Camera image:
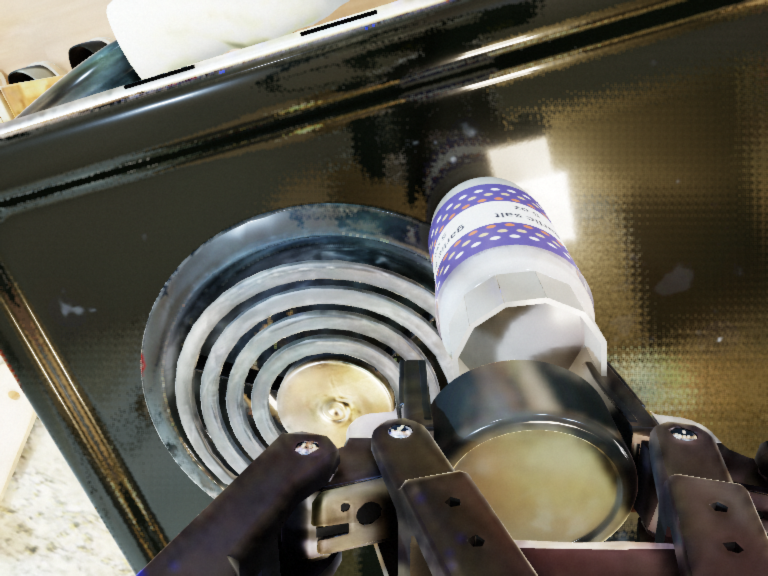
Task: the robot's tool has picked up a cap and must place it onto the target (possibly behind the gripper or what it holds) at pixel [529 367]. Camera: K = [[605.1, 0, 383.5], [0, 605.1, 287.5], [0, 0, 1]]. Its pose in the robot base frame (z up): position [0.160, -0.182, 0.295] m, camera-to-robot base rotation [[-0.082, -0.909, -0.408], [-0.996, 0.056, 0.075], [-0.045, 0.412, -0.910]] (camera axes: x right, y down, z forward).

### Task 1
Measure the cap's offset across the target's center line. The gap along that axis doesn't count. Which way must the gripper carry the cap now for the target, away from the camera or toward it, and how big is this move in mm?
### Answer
Toward the camera, 10 mm.

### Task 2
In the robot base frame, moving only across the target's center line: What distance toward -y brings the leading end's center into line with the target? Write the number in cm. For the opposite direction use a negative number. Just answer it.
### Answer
0.6

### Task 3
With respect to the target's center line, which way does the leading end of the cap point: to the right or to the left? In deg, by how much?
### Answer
1° left

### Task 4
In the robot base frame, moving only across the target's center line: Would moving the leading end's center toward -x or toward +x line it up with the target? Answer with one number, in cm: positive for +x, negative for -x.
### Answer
1.1

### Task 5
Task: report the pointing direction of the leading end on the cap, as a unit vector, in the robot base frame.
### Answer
[0.06, 0.02, -1.00]

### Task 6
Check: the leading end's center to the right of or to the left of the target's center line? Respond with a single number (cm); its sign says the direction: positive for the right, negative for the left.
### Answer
-0.8

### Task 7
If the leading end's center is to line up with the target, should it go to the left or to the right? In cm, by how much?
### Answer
0.8 cm right

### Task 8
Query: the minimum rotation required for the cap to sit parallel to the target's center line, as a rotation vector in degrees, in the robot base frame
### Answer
[-1, 4, 0]

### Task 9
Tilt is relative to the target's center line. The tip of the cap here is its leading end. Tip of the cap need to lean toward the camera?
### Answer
No

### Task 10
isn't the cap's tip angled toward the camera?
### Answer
yes

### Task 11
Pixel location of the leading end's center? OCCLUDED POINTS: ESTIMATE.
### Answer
(513, 431)

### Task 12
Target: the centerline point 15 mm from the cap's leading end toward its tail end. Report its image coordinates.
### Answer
(525, 477)

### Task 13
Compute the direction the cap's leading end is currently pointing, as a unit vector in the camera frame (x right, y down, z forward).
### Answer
[0.02, -0.47, 0.88]

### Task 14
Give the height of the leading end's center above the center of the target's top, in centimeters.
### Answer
1.1

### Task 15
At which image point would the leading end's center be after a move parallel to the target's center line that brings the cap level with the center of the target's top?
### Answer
(507, 405)
